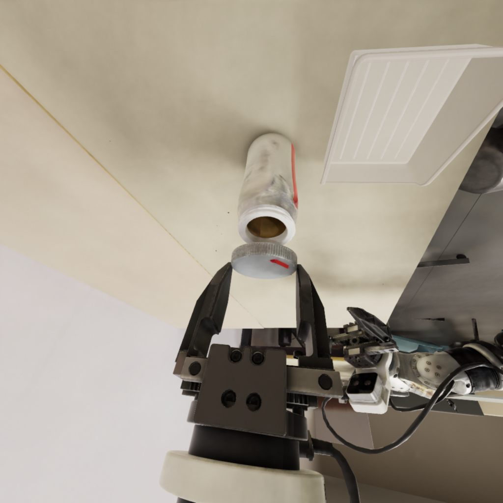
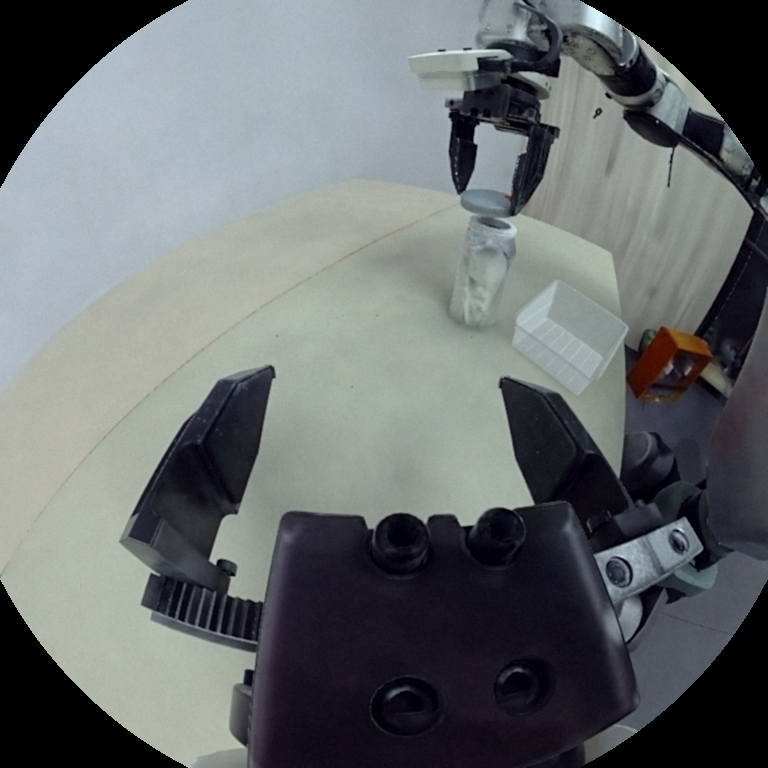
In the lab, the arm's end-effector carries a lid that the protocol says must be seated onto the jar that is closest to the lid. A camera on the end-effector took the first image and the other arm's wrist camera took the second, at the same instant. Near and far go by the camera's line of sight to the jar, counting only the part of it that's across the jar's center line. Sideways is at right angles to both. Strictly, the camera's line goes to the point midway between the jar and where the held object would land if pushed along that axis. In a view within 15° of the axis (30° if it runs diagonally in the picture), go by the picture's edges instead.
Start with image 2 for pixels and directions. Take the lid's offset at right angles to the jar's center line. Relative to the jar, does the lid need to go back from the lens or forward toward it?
Back from the lens, 9.6 mm.

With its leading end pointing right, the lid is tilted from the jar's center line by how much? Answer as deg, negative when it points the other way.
4.3

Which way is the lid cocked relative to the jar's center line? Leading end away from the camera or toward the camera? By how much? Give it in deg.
Away, 7.6 deg

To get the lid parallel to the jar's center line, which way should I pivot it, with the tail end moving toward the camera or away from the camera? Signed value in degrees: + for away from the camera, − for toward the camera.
7.6

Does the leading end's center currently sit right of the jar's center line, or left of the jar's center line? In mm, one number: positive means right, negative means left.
-6.1

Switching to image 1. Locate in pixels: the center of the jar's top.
(265, 232)

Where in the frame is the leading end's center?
(264, 257)

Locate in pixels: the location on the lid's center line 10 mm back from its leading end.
(263, 269)

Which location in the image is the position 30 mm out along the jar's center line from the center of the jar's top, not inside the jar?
(263, 265)

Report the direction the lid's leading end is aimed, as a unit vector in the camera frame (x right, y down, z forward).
[0.08, -0.89, 0.45]

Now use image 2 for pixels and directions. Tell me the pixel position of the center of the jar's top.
(493, 222)

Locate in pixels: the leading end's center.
(489, 206)

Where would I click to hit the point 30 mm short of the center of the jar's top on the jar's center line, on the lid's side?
(499, 191)

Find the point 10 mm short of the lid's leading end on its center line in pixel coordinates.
(490, 196)

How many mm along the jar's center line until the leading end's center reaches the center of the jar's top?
16.2 mm

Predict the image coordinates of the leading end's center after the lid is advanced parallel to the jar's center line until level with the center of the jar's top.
(486, 223)

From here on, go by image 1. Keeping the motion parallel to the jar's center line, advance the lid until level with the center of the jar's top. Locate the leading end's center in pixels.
(265, 241)
